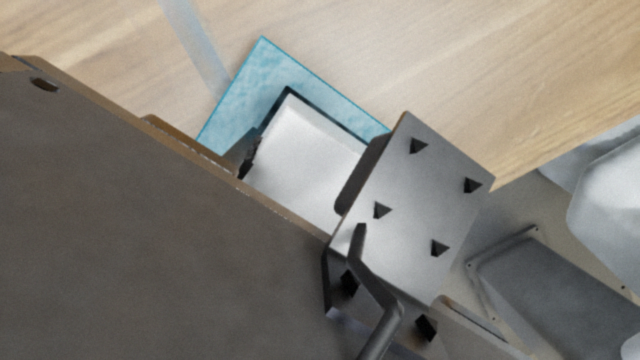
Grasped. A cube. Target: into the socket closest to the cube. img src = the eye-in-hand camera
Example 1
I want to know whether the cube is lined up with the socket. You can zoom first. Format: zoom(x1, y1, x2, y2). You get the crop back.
zoom(100, 50, 380, 330)
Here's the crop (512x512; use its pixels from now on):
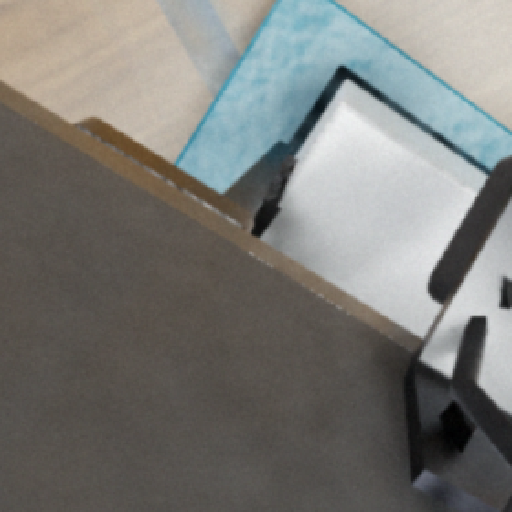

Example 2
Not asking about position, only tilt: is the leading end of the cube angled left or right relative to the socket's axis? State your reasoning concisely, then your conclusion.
Leading end at (375, 220)
50 mm back along its center line: (380, 275)
If it were straight, that would be at (389, 272)
The difference has a component of 9.8 px left
At about 3.94 px/mm, that's 9.8 / 3.94 = 2.5 mm
Its back end leans asin(2.5 / 50) = 3° that way, so its leading end points right
So: Right

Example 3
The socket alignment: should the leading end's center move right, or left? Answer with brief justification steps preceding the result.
Leading end at (375, 220), socket at (369, 213)
Gap along the axis ≈ 8.8 mm
Pushed straight in, it lands at (373, 213)
Its miss has a component of 3.5 px right
Scale that way ≈ 2.96 px/mm
Offset = 3.5 / 2.96 = 1.2 mm
So: Left
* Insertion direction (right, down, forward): [-0.11, -0.29, 0.95]
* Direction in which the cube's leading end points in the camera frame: [-0.07, -0.30, 0.95]
